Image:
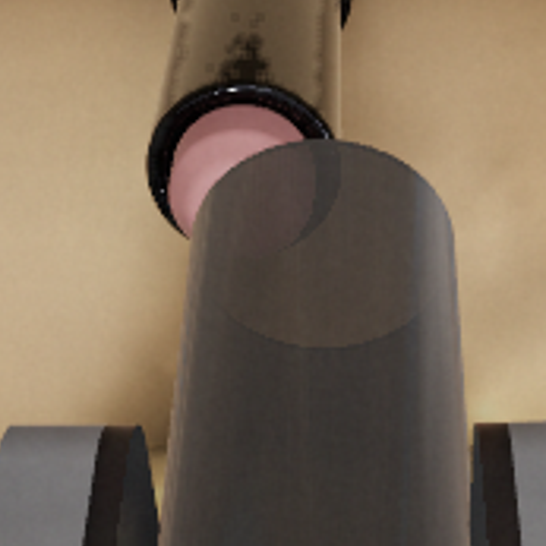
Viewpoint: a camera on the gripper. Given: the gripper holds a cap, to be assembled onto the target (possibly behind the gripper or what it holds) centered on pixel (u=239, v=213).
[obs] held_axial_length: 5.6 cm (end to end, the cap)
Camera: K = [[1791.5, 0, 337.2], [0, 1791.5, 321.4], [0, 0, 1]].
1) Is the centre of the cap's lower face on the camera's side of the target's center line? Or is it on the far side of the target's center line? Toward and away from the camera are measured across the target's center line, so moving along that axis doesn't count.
camera's side

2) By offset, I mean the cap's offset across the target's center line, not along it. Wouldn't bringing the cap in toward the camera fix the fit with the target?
No

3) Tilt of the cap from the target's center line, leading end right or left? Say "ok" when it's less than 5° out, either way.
ok

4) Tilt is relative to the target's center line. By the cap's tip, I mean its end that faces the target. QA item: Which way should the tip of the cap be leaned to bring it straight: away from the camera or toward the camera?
The tip should be leaned 7° away from the camera.

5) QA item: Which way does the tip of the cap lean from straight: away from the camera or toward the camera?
The tip leans 7° toward the camera.
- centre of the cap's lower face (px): (322, 249)
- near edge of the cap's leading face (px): (329, 138)
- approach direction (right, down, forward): [-0.01, -0.53, 0.85]
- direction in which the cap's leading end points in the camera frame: [0.01, -0.63, 0.78]
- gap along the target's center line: 13.7 mm
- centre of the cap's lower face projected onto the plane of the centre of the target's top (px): (322, 161)
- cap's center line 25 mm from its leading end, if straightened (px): (323, 459)
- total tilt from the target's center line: 7°
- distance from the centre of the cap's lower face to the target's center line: 7.9 mm
